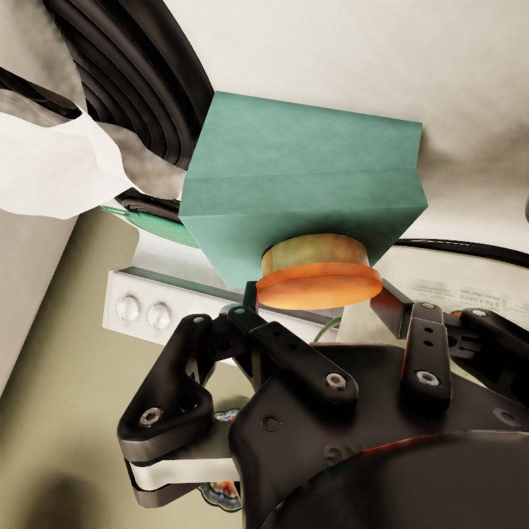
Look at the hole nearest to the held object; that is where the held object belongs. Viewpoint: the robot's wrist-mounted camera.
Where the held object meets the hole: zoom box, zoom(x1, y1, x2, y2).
zoom(220, 160, 420, 360)
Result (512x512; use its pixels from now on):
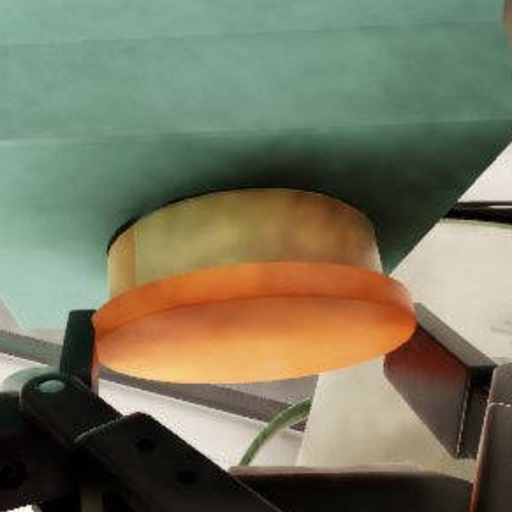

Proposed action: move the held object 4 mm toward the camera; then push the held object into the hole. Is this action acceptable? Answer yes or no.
No. That move goes the wrong way. Shift the held object 4 mm away from the camera. Then push it straight in.

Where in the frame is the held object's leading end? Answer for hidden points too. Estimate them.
(235, 250)

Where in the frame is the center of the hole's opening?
(236, 252)

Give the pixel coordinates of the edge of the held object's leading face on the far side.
(239, 293)

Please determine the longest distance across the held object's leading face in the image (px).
262

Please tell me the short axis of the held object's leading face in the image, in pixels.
106

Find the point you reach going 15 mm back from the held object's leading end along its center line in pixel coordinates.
(241, 303)

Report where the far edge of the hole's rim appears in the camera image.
(239, 296)

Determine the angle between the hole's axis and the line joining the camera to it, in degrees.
66.1

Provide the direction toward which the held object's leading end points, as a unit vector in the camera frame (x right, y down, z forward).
[-0.02, -0.92, 0.39]

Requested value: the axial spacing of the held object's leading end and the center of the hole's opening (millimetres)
1

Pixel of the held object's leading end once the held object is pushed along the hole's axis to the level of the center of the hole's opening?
(235, 246)

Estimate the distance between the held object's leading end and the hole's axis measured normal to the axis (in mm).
4
